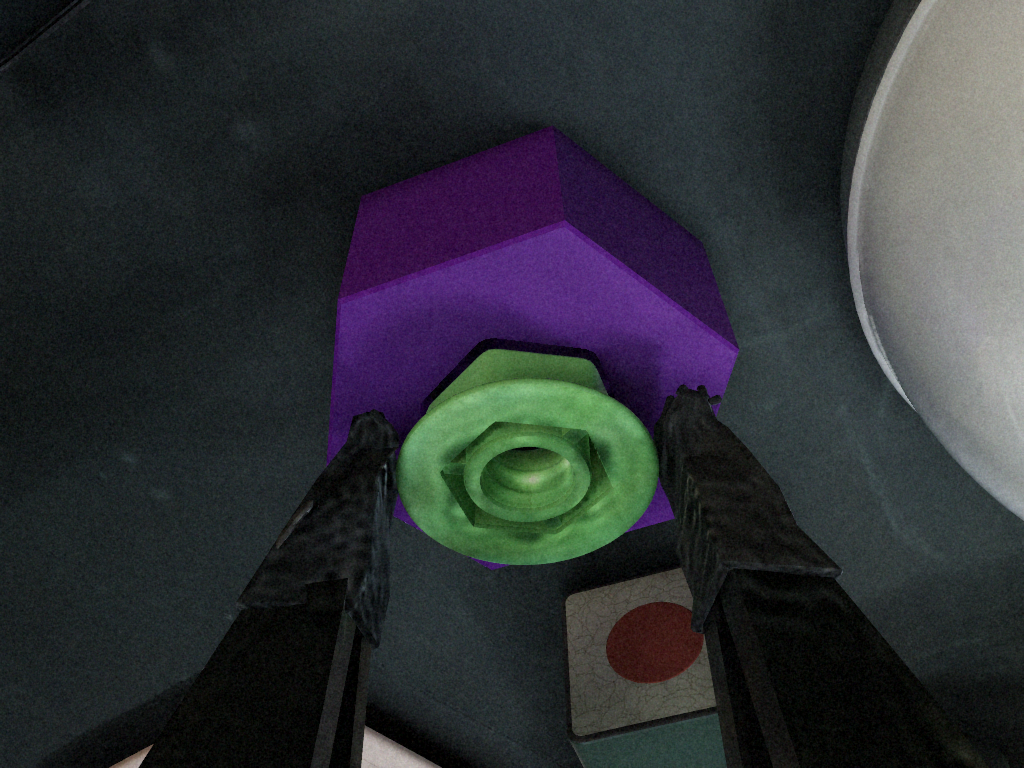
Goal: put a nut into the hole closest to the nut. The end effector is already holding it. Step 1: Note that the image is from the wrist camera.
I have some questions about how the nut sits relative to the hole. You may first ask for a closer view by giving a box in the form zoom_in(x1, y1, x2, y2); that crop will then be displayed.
zoom_in(390, 210, 750, 570)
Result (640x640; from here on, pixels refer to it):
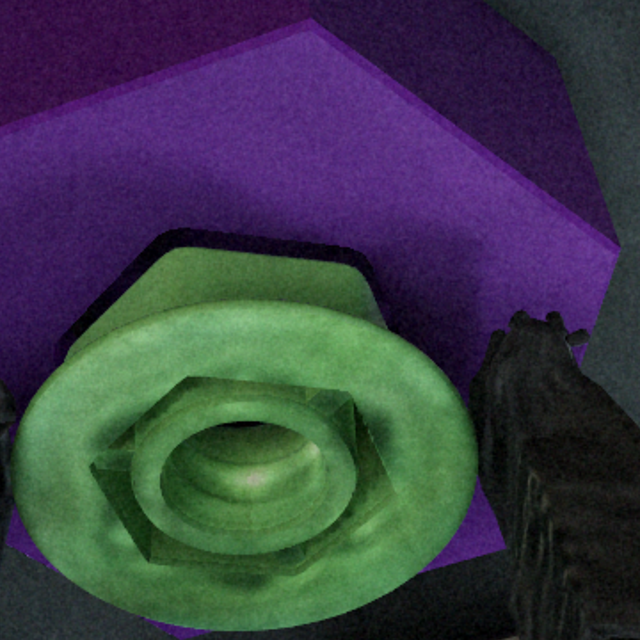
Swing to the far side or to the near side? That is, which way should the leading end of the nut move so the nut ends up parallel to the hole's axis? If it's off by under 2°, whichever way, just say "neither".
far side
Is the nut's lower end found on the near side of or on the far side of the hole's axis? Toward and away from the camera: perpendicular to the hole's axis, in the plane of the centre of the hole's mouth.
near side
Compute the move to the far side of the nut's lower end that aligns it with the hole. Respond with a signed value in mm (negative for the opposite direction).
3.0
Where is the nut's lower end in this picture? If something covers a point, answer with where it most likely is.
(239, 367)
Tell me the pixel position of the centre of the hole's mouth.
(237, 372)
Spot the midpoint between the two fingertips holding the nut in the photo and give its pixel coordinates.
(245, 347)
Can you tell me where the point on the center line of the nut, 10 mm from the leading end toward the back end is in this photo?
(243, 458)
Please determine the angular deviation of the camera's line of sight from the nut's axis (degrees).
43°
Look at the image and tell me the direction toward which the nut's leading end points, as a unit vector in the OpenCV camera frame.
[-0.02, -0.66, 0.75]
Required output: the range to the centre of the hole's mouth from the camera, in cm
14.8 cm
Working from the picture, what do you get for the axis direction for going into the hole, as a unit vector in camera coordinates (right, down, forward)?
[-0.02, -0.59, 0.81]
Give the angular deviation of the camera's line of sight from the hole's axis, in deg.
38°
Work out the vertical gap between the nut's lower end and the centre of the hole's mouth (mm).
3.1 mm
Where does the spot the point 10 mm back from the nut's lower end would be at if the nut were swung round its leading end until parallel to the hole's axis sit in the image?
(243, 450)
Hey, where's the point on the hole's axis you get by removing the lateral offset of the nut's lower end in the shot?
(238, 396)
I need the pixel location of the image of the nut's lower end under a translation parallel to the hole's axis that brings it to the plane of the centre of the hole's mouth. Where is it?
(238, 343)
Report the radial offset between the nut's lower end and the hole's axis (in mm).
3.0 mm
